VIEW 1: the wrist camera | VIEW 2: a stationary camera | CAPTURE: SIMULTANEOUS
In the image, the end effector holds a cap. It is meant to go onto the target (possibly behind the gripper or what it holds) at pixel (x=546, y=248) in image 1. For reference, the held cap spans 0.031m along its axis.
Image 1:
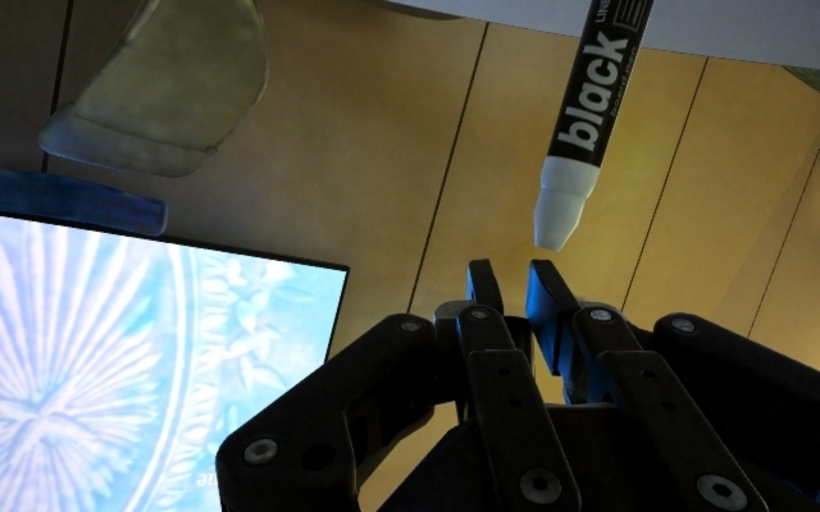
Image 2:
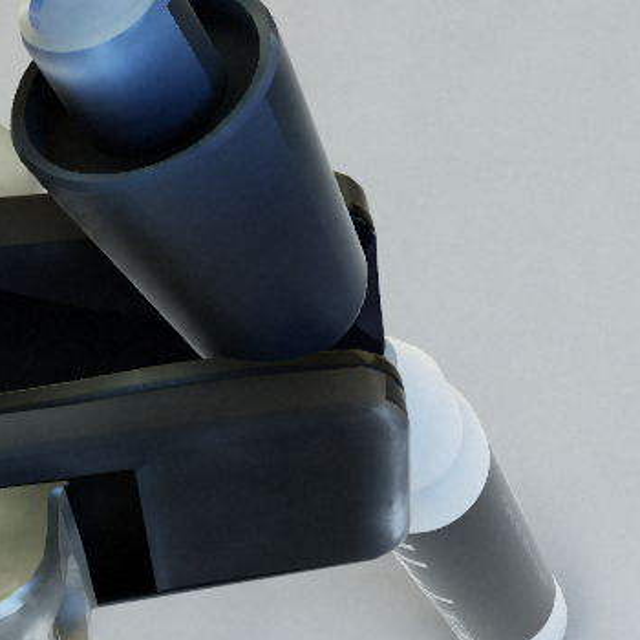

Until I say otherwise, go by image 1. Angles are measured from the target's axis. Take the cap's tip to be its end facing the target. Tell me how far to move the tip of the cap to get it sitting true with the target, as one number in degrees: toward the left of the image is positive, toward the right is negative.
-14°

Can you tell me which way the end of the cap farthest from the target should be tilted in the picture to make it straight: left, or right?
Left

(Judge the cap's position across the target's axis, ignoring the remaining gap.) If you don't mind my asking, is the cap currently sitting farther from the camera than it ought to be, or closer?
closer

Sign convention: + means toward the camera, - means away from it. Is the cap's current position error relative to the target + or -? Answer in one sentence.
The error is +.

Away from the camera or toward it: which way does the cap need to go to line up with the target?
away

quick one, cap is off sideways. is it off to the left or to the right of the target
to the left
